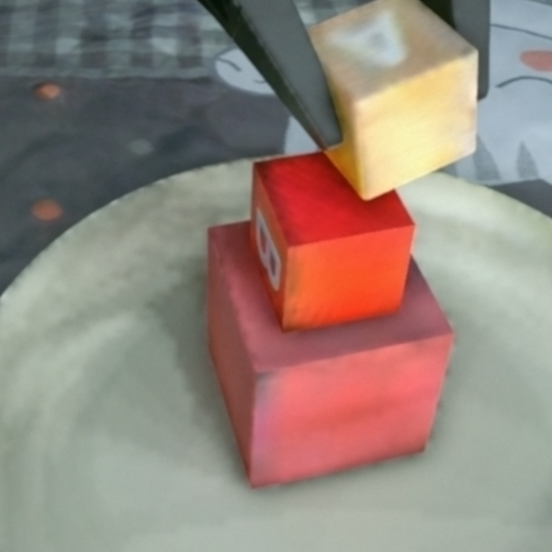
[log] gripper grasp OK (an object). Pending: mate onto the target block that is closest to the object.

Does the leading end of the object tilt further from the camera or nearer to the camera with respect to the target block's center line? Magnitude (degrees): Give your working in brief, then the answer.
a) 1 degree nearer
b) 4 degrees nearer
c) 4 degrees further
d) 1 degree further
If it were straight, the object would be seen about 52° from end-on
It's seen about 48° from end-on
Its rear end leans 52 - 48 = 4° nearer to the camera, so its leading end points further from the camera
Answer: c

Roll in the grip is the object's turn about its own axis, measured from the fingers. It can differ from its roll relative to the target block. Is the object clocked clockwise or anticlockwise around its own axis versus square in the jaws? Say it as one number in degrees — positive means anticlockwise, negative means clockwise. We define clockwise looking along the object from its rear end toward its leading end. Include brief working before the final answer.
Across its leading end, its midline runs from (333, 165) to (442, 118)
Square in the fingers, that would run from (329, 160) to (446, 123)
So it's rolled about 8° anticlockwise
Answer: 8

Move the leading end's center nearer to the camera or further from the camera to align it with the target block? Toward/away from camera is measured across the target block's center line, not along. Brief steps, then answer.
Leading end at (388, 141), target block at (331, 192)
Gap along the axis ≈ 7.3 mm
Pushed straight on, it lands at (385, 165)
Its miss has a component of 32.5 px further from the camera
Scale that way ≈ 2.78 px/mm
Offset = 32.5 / 2.78 = 11.7 mm
Answer: nearer

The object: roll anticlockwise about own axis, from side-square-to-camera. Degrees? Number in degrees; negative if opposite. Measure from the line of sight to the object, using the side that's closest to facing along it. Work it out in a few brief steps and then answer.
Across its leading end, its midline runs from (333, 165) to (442, 118)
Square to the camera, that would run from (325, 146) to (452, 137)
So it's rolled about 28° anticlockwise
Answer: 28

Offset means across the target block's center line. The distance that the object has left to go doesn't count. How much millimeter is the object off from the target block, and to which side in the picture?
11.6 mm to the right

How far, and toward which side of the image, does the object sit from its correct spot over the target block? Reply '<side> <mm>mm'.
right 11.6mm

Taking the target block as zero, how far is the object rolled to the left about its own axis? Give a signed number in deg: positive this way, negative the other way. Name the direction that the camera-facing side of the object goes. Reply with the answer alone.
-9

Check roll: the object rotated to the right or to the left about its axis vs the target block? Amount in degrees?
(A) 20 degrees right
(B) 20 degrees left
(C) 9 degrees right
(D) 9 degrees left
C
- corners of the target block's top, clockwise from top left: (251, 161), (370, 142), (417, 224), (288, 248)
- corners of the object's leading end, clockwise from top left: (304, 131), (409, 86), (478, 153), (364, 204)
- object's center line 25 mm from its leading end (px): (383, 56)
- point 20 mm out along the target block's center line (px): (338, 123)
